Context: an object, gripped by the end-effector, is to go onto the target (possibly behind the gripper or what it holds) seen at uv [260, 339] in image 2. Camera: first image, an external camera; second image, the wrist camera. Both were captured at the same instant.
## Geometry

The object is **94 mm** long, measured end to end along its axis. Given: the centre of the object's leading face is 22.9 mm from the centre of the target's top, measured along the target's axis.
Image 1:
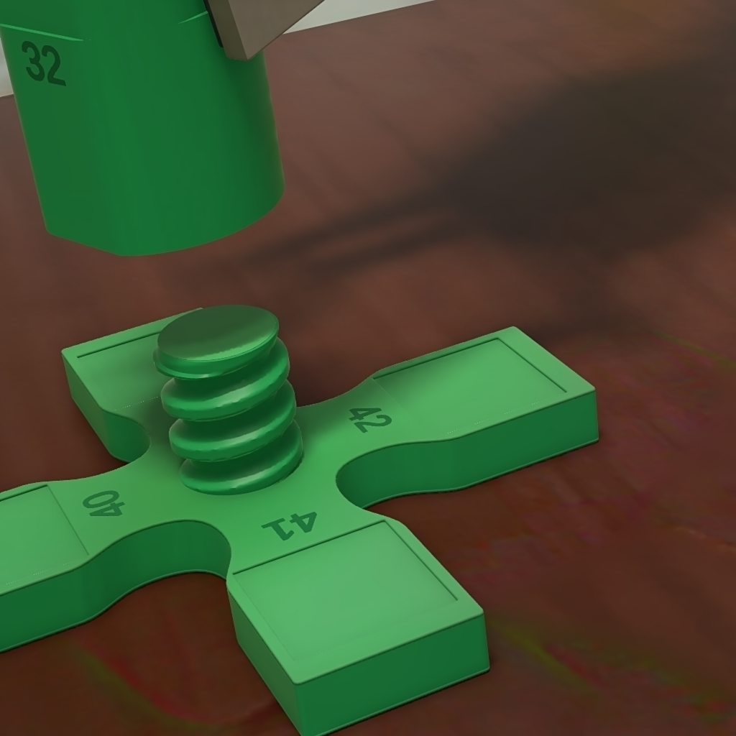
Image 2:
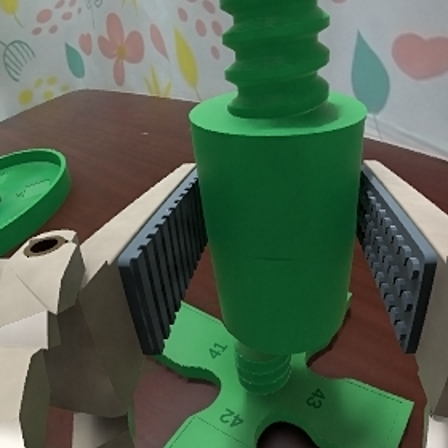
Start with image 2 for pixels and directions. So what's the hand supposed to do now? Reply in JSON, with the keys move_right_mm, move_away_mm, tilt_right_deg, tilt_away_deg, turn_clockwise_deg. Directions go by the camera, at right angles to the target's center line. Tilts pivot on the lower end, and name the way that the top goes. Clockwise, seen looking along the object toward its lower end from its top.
{"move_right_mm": -8.9, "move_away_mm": 2.7, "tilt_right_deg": 1, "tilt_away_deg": -2, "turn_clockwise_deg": 0}
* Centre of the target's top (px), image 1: [217, 332]
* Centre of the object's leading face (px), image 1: [165, 200]
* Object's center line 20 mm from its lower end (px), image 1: [143, 92]
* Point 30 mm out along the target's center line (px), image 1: [188, 174]
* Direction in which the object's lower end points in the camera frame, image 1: [0.12, 0.86, 0.50]
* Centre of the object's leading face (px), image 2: [283, 304]
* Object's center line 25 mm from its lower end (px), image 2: [282, 246]
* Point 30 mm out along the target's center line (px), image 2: [256, 285]
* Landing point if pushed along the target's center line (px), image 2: [283, 343]
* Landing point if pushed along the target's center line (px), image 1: [187, 317]
